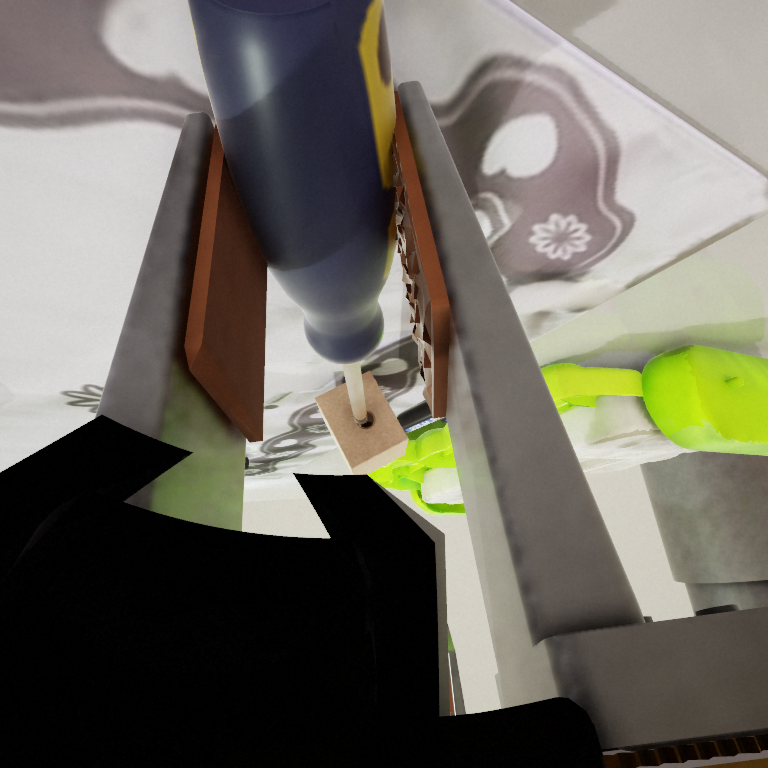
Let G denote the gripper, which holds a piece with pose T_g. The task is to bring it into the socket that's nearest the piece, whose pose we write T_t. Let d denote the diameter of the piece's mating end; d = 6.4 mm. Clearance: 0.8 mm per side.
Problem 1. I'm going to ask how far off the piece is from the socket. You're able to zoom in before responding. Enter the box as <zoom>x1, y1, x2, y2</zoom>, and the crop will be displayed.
<zoom>290, 370, 390, 470</zoom>
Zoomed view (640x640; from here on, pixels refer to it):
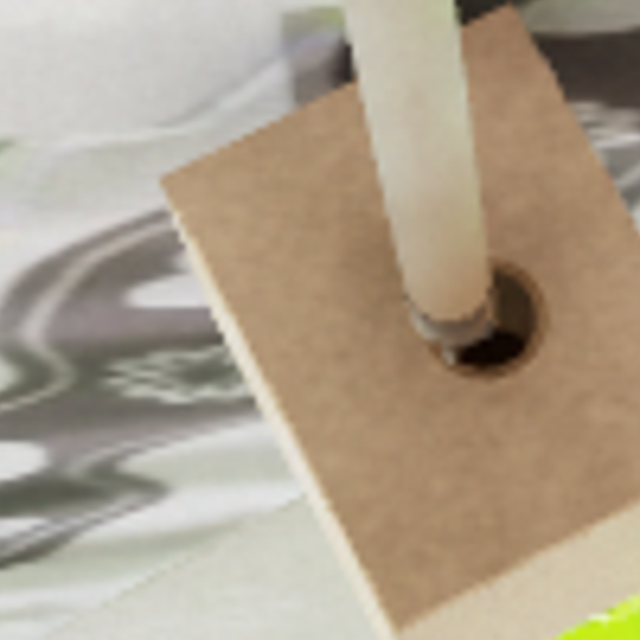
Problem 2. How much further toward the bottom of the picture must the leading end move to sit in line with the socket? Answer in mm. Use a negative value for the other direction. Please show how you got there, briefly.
Leading end at [458, 340], socket at [485, 318]
Gap along the axis ≈ 0.7 mm
Pushed straight in, it lands at [458, 343]
Its miss has a component of 24.4 px toward the bottom of the picture
Scale that way ≈ 12.58 px/mm
Offset = 24.4 / 12.58 = 1.9 mm
=> -1.9
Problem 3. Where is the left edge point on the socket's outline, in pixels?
[432, 318]
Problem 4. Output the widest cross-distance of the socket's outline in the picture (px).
104
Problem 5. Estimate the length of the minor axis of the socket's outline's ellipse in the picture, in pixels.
98
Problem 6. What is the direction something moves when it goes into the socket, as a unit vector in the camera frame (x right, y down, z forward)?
[-0.01, 0.33, 0.95]
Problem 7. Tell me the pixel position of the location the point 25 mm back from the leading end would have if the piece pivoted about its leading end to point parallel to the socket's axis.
[446, 250]
